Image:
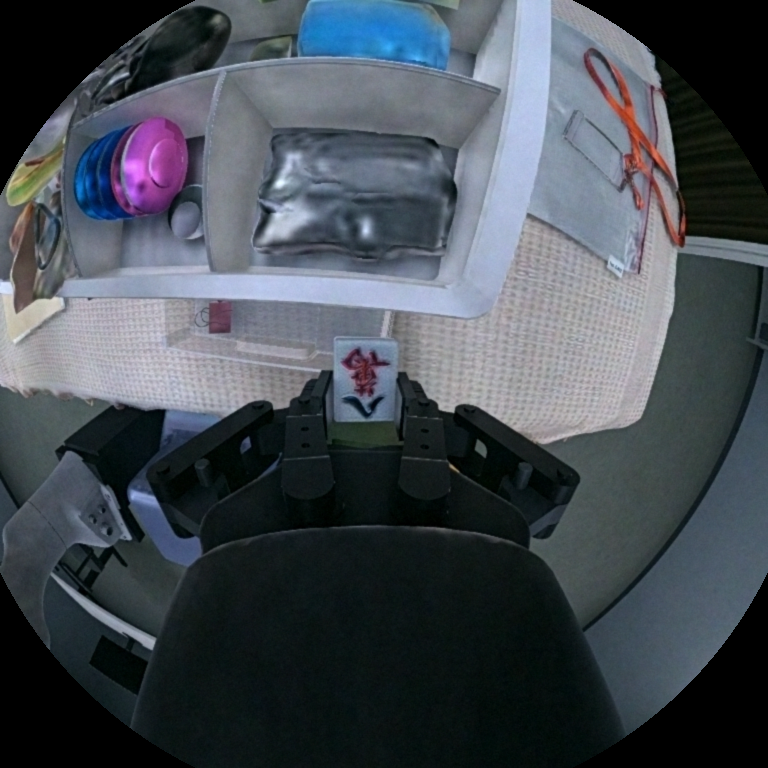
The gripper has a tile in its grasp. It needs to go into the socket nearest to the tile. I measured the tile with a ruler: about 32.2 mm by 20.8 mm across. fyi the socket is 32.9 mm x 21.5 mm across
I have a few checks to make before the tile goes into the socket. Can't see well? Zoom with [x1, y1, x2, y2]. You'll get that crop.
[280, 300, 460, 480]
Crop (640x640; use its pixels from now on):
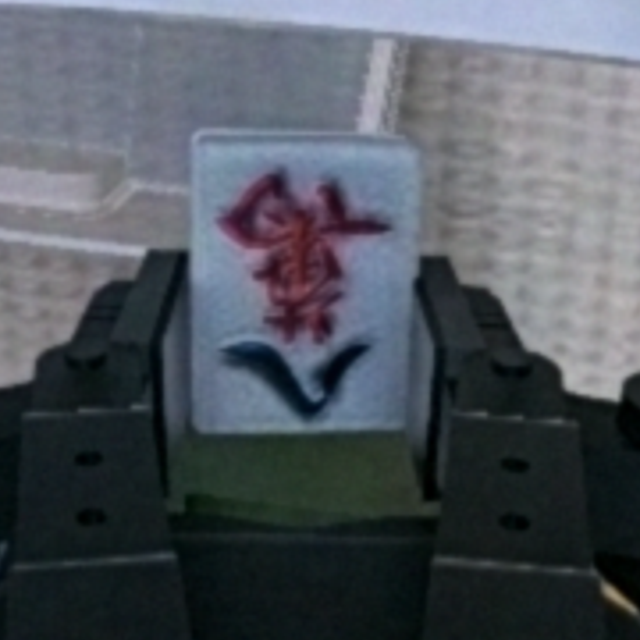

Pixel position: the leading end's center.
(296,413)

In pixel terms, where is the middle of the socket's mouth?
(275,541)

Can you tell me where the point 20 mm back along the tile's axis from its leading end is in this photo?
(298,284)

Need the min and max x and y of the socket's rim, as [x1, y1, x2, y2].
[167, 491, 377, 593]

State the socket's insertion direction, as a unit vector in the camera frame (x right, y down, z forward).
[-0.17, 0.91, 0.37]

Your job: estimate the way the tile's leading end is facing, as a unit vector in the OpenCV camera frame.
[-0.03, 0.98, 0.19]

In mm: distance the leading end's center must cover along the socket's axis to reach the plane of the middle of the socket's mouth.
24.1 mm

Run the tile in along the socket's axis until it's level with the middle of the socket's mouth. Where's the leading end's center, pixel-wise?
(276,540)

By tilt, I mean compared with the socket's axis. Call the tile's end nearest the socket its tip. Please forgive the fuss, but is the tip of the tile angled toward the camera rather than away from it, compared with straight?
Yes

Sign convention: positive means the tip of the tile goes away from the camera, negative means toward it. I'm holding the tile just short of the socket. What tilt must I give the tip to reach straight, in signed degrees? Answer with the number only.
11

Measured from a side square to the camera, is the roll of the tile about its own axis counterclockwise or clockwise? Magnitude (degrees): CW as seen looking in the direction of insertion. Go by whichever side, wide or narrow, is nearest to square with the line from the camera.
7° counterclockwise

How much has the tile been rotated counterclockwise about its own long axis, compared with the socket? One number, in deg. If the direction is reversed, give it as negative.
+8

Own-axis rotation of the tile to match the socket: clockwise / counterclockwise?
clockwise

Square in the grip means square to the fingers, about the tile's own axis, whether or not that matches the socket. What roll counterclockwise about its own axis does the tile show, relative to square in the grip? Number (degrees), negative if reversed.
+6

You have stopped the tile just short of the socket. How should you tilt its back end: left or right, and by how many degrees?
Right, 8°

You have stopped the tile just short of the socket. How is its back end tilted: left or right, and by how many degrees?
Left, 8°
